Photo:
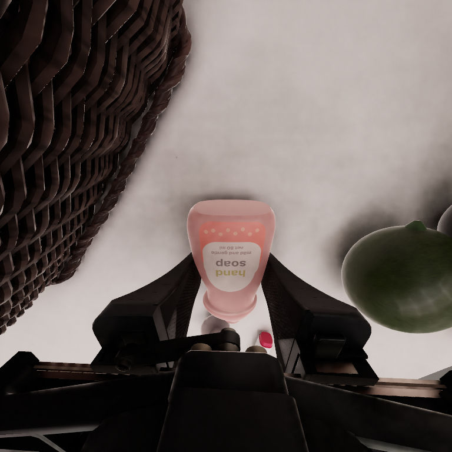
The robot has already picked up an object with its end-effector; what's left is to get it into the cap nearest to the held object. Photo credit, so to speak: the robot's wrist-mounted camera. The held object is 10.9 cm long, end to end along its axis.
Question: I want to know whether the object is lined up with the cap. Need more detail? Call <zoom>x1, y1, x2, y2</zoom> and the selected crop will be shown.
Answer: <zoom>170, 230, 300, 360</zoom>
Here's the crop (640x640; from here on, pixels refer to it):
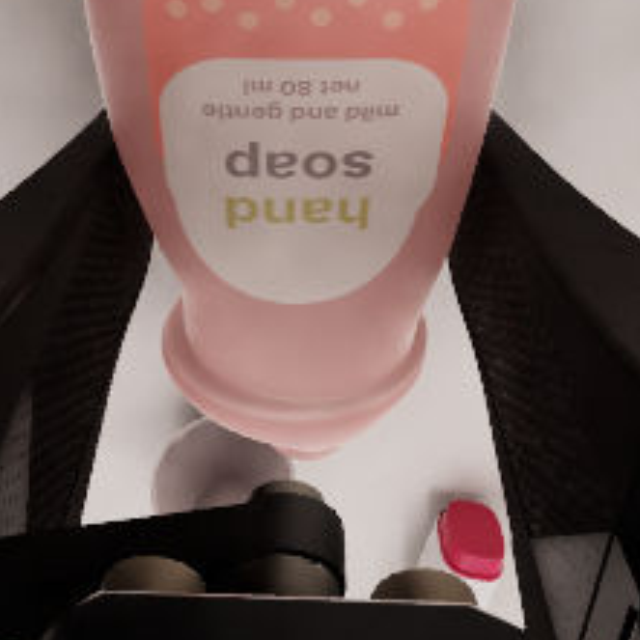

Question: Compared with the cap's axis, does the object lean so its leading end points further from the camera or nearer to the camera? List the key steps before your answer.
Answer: If it were straight, the object would be seen about 40° from end-on
It's seen about 31° from end-on
Its rear end leans 40 - 31 = 9° nearer to the camera, so its leading end points further from the camera
Answer: further

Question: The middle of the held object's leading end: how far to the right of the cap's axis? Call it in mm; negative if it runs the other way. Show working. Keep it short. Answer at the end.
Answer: Leading end at [305, 409], cap at [222, 474]
Gap along the axis ≈ 11.6 mm
Pushed straight in, it lands at [309, 452]
Its miss has a component of 88.8 px to the right
Scale that way ≈ 5.06 px/mm
Offset = 88.8 / 5.06 = 17.5 mm
Answer: 17.5
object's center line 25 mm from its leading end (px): [309, 326]
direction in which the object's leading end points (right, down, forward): [-0.01, 0.87, 0.48]
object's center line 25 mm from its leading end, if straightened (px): [295, 307]
